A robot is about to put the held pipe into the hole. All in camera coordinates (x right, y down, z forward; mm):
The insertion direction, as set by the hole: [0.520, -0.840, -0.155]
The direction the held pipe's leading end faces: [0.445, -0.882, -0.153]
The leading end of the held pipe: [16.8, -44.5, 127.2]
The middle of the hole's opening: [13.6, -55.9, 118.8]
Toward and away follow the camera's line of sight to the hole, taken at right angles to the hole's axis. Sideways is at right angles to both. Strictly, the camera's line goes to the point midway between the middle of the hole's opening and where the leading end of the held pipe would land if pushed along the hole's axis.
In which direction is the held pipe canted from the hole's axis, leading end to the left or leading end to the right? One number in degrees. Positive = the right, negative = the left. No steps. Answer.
-5
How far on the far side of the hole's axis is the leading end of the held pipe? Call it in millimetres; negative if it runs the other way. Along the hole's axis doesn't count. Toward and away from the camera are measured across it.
+6.1
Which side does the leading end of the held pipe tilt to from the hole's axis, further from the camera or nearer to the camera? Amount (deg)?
1 degree further
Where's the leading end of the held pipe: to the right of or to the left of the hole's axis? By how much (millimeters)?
9.4 mm right
